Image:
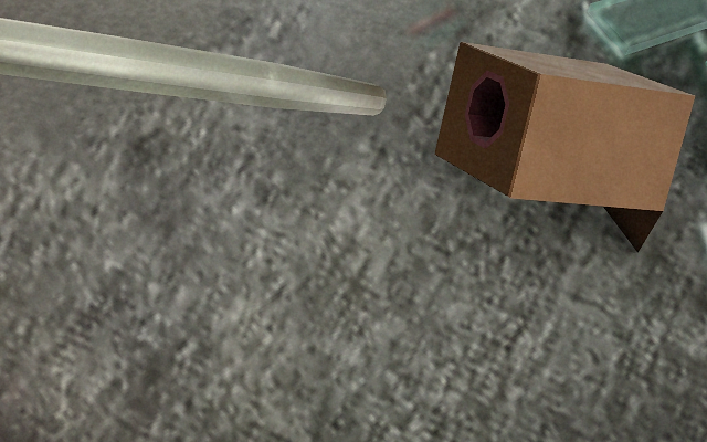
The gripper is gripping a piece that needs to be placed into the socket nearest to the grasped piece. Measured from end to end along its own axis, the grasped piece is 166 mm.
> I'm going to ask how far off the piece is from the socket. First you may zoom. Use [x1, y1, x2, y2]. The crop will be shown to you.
[190, 0, 610, 420]
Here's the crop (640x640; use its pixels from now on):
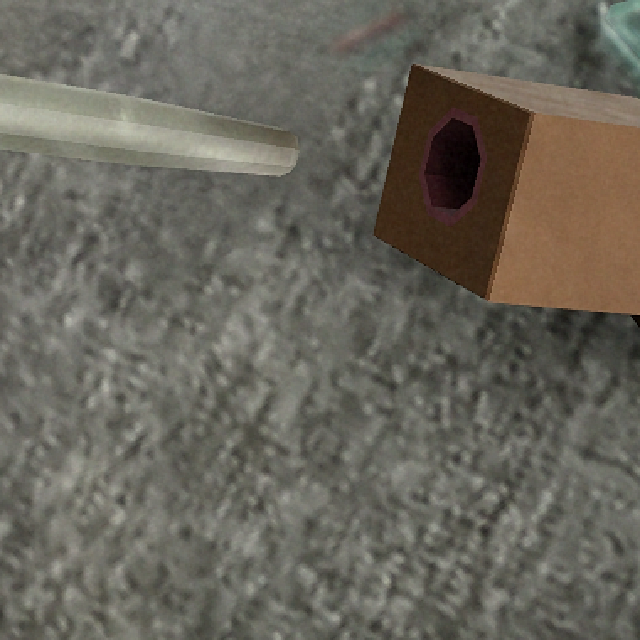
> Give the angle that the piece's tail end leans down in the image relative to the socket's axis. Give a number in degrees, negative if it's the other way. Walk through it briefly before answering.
Leading end at (289, 153)
30 mm back along its center line: (111, 127)
If it were straight, that would be at (111, 131)
The difference has a component of 4.4 px up in the image
At about 6.85 px/mm, that's 4.4 / 6.85 = 0.6 mm
Its tail end leans asin(0.6 / 30) = 1° that way, so its leading end points down in the image
Final answer: -1
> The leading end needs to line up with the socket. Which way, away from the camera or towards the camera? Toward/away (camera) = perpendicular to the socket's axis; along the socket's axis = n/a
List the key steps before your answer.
Leading end at (289, 153), socket at (452, 166)
Gap along the axis ≈ 28.1 mm
Pushed straight in, it lands at (442, 171)
Its miss has a component of 8.6 px away from the camera
Scale that way ≈ 3.42 px/mm
Offset = 8.6 / 3.42 = 2.5 mm
Final answer: Towards
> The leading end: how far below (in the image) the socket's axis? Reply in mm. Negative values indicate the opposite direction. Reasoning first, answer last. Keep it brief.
Leading end at (289, 153), socket at (452, 166)
Gap along the axis ≈ 28.1 mm
Pushed straight in, it lands at (442, 171)
Its miss has a component of 6.2 px down in the image
Scale that way ≈ 6.28 px/mm
Offset = 6.2 / 6.28 = 1.0 mm
Final answer: 1.0
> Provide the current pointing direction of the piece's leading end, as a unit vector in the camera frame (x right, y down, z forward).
[0.88, 0.08, 0.47]
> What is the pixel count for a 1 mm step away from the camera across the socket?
3.4
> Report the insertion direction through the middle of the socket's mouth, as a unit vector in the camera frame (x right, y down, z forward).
[0.88, 0.06, 0.47]
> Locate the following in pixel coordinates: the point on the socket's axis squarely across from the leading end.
(298, 147)
